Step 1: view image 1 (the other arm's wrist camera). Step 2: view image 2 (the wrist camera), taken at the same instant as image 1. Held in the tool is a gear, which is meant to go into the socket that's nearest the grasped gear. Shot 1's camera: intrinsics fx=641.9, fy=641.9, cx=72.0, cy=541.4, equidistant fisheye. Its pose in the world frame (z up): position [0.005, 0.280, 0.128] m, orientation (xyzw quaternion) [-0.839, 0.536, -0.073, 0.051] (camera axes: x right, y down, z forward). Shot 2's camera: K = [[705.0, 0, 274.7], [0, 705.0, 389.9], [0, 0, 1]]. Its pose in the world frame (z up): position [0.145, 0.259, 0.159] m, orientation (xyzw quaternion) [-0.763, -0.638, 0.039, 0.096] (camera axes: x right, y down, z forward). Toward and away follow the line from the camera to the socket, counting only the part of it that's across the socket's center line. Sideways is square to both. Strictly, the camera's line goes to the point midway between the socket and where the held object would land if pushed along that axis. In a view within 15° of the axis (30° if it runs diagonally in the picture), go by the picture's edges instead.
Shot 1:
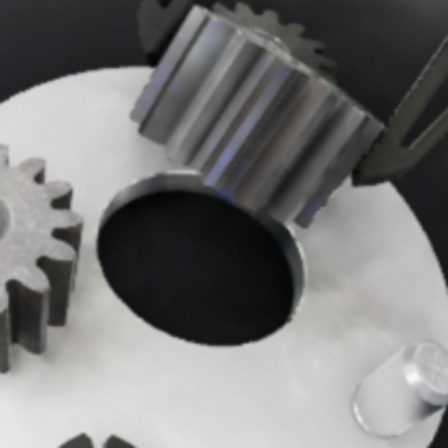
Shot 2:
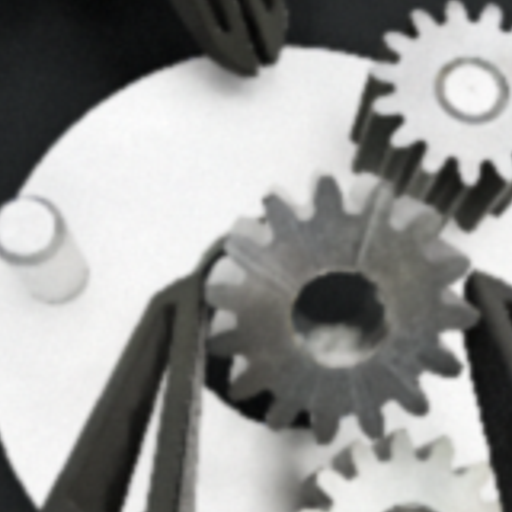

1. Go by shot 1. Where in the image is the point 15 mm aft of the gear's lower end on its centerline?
(262, 105)
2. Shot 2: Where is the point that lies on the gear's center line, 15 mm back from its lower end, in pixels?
(334, 303)
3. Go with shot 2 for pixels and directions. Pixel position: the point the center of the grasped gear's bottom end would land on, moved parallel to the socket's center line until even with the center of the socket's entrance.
(313, 325)
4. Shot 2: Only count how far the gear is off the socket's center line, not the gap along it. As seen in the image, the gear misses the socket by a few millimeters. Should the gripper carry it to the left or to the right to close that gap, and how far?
To the left, 4.6 mm
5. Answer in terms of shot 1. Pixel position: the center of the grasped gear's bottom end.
(223, 163)
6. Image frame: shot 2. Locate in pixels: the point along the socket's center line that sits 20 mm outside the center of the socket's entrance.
(303, 286)
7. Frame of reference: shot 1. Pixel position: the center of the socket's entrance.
(204, 251)
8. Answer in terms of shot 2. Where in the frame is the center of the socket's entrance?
(294, 316)
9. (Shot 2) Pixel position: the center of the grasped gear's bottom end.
(329, 285)
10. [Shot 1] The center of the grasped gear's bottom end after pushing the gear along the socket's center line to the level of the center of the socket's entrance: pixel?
(193, 236)
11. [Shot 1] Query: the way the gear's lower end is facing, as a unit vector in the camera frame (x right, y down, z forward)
[-0.41, 0.51, 0.75]
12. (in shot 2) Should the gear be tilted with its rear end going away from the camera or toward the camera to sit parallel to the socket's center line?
Away
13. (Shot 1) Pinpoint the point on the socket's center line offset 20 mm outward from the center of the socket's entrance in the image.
(228, 197)
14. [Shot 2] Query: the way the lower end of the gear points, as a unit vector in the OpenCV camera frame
[0.01, -0.34, 0.94]
